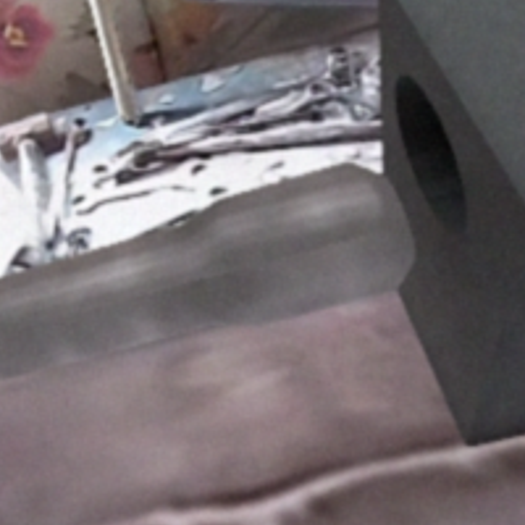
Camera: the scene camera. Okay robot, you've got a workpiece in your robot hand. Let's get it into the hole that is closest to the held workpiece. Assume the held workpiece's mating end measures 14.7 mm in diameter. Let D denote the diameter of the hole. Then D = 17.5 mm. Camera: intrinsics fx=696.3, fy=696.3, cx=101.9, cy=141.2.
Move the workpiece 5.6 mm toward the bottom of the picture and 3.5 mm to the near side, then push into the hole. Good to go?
Not yet. That move goes the wrong way. Shift the workpiece 5.6 mm toward the top of the picture and 3.5 mm to the near side. Then guide it straight in.
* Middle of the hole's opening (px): [427, 154]
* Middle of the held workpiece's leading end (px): [397, 217]
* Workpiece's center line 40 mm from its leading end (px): [59, 312]
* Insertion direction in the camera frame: [0.94, -0.30, -0.17]
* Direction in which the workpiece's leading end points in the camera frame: [0.94, -0.30, -0.17]
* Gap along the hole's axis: 4.4 mm
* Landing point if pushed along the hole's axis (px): [437, 206]
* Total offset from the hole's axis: 6.6 mm
